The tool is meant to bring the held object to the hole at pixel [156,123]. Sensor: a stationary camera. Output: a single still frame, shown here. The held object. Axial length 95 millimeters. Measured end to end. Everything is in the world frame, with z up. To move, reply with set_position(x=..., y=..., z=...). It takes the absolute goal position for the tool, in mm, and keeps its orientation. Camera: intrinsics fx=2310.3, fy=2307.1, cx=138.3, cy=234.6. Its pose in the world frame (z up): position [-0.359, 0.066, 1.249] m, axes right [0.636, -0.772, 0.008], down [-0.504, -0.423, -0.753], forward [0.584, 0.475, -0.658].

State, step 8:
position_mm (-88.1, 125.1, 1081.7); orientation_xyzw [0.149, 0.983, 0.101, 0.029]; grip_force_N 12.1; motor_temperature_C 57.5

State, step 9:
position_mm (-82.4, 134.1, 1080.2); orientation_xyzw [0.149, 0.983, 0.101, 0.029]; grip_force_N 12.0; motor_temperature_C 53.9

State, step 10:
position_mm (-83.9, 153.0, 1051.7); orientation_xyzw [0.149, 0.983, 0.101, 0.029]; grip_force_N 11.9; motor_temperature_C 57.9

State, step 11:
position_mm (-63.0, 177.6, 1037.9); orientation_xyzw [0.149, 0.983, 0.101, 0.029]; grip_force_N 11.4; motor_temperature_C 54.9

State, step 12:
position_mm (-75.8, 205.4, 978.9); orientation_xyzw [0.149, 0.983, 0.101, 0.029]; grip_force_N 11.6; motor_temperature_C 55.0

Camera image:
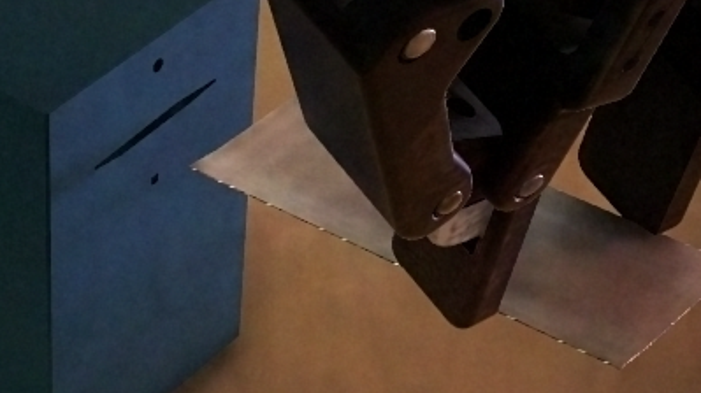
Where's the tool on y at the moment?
205.4 mm

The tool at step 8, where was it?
(-88.1, 125.1, 1081.7)
